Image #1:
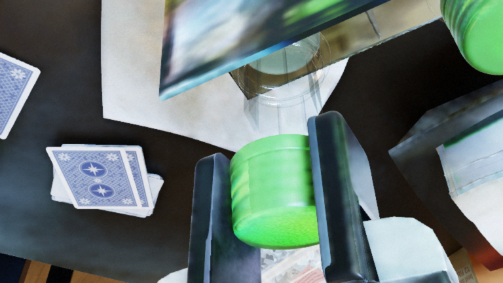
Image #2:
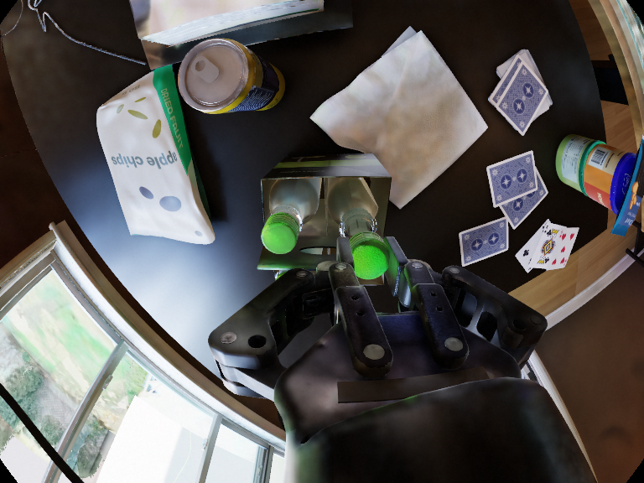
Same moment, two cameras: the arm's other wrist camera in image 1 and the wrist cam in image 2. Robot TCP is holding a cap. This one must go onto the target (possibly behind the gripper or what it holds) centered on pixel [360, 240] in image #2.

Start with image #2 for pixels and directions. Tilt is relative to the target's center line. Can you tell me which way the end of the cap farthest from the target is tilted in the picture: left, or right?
Right

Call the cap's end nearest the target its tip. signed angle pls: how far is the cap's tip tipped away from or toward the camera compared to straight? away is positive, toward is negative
+8.4°

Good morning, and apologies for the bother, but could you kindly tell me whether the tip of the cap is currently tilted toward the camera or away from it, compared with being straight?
Away

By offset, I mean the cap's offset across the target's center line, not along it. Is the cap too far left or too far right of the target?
right

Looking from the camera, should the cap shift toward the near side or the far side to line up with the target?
Far side
